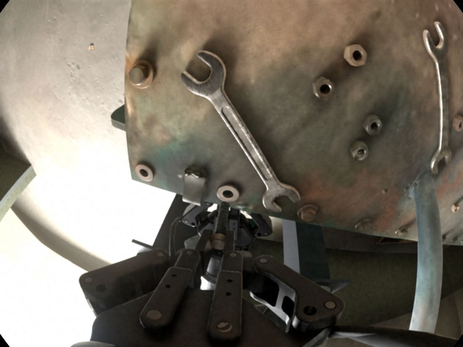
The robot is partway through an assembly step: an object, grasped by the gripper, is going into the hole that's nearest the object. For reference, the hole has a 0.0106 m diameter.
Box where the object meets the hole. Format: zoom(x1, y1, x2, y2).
zoom(190, 160, 290, 260)
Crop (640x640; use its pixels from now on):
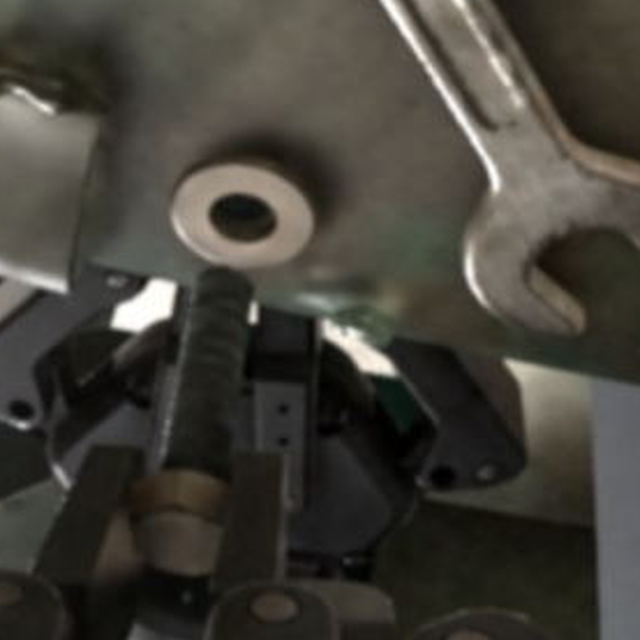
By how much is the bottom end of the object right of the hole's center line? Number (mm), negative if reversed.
-0.6
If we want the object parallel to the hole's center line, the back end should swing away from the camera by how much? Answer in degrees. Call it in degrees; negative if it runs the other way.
2
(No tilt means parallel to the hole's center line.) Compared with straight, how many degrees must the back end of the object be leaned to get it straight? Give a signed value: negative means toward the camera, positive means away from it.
+2°
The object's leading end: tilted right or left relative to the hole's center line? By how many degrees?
left, 2°
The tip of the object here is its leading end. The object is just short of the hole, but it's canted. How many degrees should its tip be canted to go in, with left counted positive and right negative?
-2°
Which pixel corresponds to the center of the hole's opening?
[242, 218]
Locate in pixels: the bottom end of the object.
[224, 284]
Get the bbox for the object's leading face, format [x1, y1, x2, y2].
[194, 262, 254, 305]
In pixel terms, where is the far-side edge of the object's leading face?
[220, 305]
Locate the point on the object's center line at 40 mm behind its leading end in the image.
[187, 503]
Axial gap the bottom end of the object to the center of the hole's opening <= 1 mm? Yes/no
no
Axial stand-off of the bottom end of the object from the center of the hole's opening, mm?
14.5 mm
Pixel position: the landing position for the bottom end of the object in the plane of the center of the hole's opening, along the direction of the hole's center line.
[239, 218]
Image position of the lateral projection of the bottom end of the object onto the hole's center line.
[228, 284]
